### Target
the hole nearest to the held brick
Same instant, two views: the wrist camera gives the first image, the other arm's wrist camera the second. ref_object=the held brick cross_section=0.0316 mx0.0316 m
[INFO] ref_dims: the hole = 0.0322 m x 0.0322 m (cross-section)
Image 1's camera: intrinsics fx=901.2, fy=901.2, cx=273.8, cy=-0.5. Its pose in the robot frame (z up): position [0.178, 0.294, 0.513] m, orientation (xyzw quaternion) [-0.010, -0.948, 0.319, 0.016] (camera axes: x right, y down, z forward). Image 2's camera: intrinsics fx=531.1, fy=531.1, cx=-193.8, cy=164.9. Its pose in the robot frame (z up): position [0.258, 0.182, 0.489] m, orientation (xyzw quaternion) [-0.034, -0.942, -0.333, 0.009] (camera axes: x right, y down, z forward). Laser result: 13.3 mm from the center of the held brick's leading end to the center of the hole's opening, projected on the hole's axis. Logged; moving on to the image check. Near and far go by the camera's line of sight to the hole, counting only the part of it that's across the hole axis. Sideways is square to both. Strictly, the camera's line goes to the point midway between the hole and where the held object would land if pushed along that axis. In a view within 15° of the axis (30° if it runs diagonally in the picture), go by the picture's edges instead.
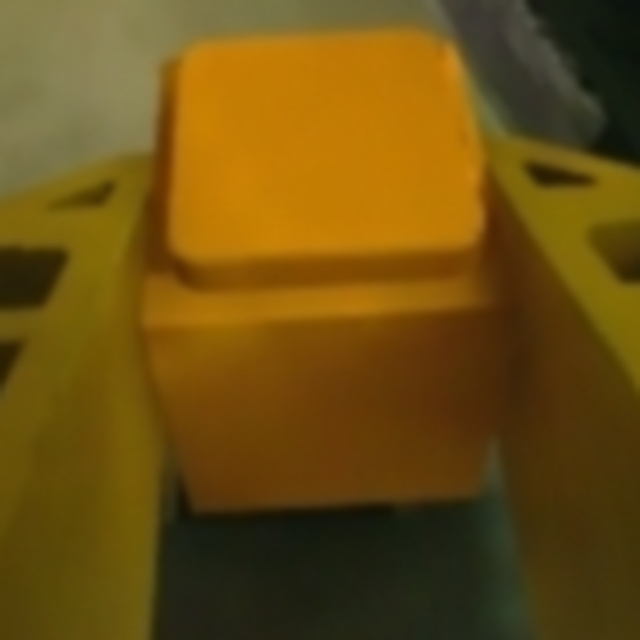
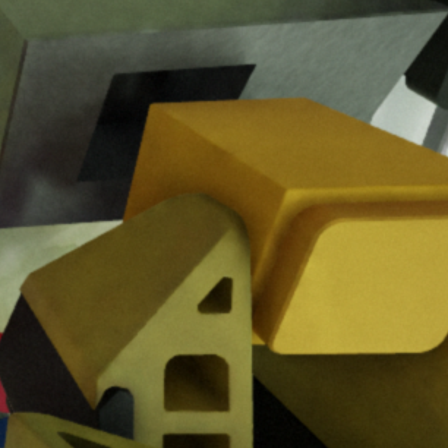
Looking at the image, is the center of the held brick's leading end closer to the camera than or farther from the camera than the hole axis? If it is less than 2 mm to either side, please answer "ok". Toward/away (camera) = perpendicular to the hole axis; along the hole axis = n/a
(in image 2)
farther
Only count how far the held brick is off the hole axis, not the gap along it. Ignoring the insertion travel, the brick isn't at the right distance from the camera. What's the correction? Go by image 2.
Bring it closer to the camera.
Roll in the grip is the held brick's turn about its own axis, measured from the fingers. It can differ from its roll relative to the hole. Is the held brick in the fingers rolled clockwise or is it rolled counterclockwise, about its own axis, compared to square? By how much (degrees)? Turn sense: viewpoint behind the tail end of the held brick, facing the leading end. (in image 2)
counterclockwise, 1 degree
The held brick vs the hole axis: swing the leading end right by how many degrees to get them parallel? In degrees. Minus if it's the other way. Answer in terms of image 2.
7
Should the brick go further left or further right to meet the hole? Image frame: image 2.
left
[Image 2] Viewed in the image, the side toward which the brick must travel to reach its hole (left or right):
Left
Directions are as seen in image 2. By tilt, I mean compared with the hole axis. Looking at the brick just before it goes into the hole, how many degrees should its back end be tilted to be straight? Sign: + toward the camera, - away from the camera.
-12°
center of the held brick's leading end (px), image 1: (324, 367)
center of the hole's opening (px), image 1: (287, 381)
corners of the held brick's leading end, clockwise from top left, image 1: (200, 262), (432, 249), (480, 498), (190, 513)
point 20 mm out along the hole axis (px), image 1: (293, 336)
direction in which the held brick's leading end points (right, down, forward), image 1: [0.05, 0.76, 0.64]
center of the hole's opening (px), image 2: (159, 127)
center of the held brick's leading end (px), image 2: (207, 166)
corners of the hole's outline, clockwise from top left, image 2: (113, 73), (257, 63), (198, 173), (76, 182)
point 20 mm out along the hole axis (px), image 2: (211, 180)
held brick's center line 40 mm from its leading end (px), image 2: (364, 277)
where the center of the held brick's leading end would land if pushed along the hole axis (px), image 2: (173, 132)
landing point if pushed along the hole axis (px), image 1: (318, 395)
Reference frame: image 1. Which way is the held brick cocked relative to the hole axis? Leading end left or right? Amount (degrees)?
right, 4 degrees
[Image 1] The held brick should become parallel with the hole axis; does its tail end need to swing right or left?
right
